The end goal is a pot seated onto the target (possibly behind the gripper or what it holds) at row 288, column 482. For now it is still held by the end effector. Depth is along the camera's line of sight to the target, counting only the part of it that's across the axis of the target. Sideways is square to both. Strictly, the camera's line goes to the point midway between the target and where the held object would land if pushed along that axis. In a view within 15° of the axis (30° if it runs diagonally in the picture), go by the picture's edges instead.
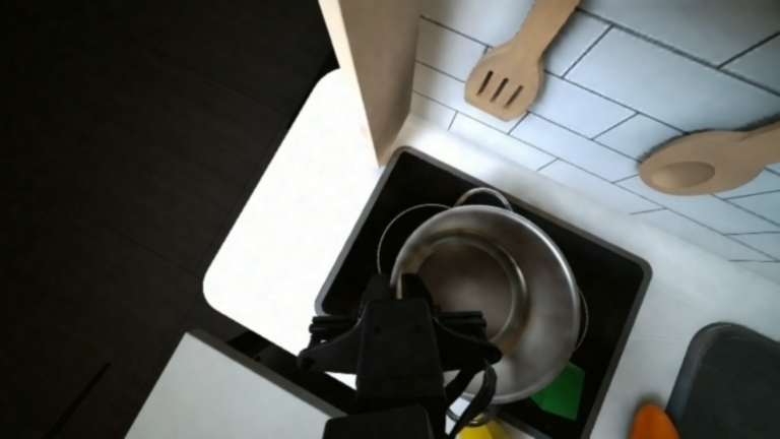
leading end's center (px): (462,292)
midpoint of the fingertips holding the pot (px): (395,284)
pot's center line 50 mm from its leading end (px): (483,295)
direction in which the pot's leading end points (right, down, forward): [0.00, 0.24, 0.97]
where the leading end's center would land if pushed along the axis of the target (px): (453,287)
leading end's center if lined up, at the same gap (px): (495,293)
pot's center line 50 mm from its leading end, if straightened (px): (482,304)
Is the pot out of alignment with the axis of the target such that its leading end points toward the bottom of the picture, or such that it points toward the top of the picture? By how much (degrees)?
down, 7 degrees
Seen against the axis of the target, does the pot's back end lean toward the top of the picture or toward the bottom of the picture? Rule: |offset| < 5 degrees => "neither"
up
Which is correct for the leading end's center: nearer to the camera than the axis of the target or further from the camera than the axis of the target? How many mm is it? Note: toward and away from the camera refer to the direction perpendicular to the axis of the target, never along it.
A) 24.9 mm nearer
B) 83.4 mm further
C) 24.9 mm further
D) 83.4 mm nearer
A
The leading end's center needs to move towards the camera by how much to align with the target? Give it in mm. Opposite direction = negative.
-24.9
